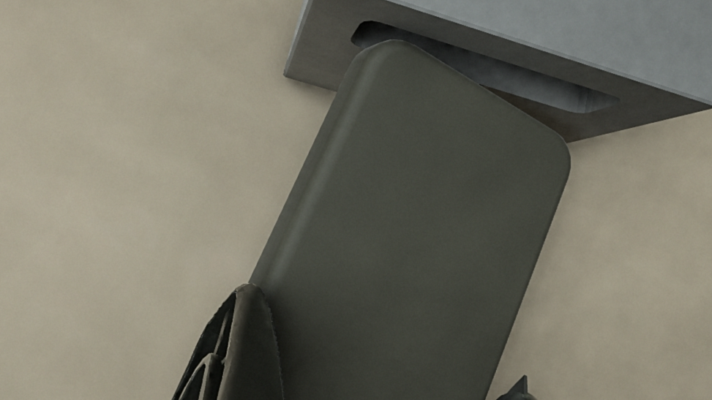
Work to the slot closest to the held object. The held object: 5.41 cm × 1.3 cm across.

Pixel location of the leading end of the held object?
(476, 90)
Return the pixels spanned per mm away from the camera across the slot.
1.6
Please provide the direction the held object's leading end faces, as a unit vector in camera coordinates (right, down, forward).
[0.41, -0.90, 0.18]
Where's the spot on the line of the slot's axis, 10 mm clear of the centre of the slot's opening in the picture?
(475, 115)
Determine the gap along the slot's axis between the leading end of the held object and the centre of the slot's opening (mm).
3.9 mm
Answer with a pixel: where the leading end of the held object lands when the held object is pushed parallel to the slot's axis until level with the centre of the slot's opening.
(479, 74)
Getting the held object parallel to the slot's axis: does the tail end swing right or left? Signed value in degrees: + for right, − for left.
+11
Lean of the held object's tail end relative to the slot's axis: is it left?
Yes
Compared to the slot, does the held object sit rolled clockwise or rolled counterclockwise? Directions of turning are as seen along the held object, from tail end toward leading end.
Clockwise
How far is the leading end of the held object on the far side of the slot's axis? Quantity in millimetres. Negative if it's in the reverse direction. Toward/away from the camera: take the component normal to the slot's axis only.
+2.3
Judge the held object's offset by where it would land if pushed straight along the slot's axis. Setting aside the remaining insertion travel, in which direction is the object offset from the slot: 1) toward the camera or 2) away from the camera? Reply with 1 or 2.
2
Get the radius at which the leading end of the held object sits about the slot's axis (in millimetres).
2.4 mm
